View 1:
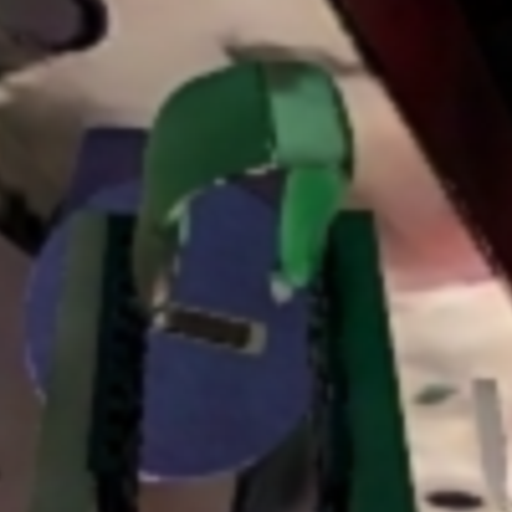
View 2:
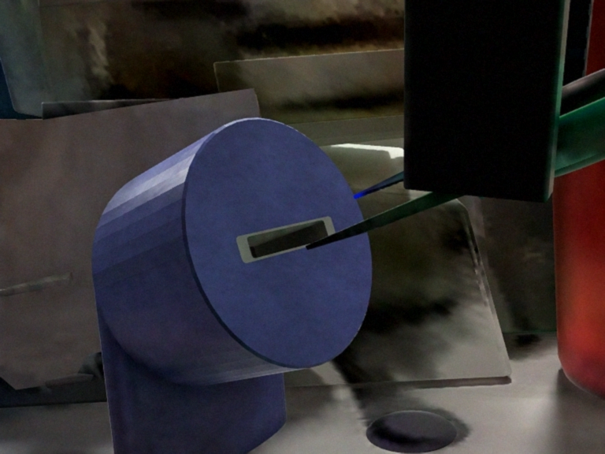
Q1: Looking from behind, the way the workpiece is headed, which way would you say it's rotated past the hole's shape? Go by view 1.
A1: Counterclockwise.

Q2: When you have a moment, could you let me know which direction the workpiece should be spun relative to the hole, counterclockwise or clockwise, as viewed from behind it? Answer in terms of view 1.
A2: Clockwise

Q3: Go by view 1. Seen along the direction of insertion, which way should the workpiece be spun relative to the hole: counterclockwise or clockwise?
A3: It should be spun clockwise.

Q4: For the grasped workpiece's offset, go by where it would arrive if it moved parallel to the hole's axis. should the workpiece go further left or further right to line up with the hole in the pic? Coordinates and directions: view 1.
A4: further left

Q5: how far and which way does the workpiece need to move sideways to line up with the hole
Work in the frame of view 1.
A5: 4 mm left

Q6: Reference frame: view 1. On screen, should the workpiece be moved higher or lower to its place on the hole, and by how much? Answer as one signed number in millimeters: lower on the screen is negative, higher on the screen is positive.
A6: +1 mm

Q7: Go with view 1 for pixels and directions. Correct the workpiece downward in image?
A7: No

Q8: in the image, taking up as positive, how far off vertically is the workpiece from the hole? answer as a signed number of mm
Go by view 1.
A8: -1 mm

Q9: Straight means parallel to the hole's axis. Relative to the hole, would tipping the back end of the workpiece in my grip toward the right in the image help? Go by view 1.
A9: Yes
